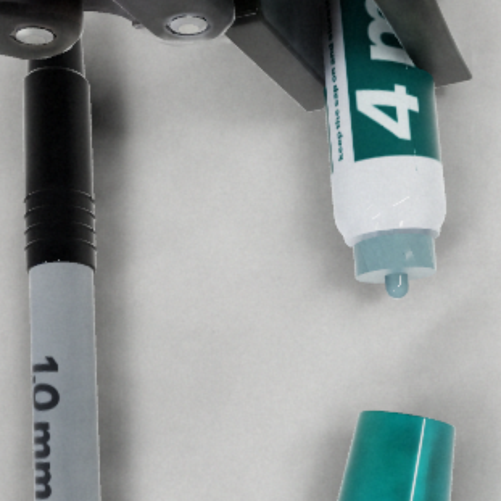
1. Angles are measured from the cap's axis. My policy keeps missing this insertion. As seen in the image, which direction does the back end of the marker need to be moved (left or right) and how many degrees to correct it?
Right, 14 degrees

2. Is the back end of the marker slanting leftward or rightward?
It slants leftward.

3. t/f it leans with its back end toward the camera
true

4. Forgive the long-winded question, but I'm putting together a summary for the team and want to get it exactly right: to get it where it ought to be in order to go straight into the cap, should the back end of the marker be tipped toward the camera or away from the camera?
Away

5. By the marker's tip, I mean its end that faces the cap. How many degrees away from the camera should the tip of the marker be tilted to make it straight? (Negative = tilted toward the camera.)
-5°

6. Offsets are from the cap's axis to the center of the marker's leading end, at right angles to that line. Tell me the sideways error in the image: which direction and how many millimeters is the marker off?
Left, 4.2 mm

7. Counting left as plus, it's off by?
4.2 mm
